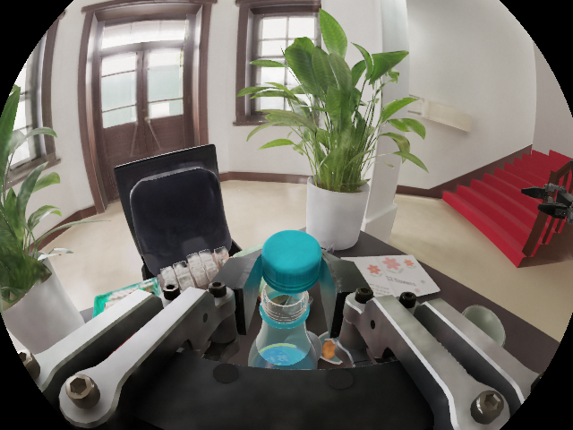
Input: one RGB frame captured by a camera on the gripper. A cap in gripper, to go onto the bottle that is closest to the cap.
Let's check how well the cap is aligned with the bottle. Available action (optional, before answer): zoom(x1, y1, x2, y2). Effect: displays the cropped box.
zoom(240, 200, 350, 310)
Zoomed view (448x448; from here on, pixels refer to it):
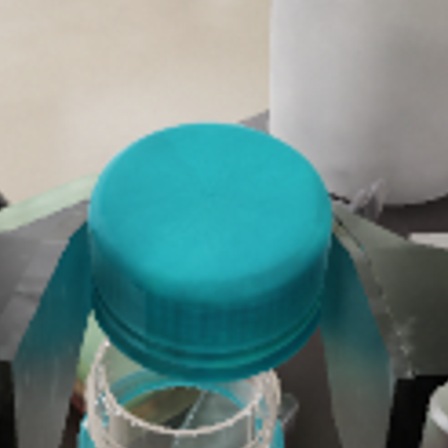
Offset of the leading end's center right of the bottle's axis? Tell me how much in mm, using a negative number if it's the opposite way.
2.8
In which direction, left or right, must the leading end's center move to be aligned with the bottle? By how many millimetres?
Left, 2.8 mm
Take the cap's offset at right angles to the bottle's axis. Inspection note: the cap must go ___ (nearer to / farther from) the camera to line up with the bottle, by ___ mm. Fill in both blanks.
Nearer to, 8.8 mm
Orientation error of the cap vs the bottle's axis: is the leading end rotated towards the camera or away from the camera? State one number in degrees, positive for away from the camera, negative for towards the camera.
11
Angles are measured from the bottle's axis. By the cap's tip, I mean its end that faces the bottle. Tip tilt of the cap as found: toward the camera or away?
As found, the tip is tilted 11° away from the camera.
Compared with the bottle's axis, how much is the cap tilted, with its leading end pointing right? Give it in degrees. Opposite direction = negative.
0
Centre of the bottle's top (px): [183, 369]
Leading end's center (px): [207, 283]
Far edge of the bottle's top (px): [186, 307]
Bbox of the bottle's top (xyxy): [93, 308, 274, 440]
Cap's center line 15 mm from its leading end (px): [210, 209]
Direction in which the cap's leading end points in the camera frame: [-0.01, 0.79, 0.61]
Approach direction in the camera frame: [-0.02, 0.89, 0.46]
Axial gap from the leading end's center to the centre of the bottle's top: 7.9 mm
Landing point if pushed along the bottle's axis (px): [205, 324]
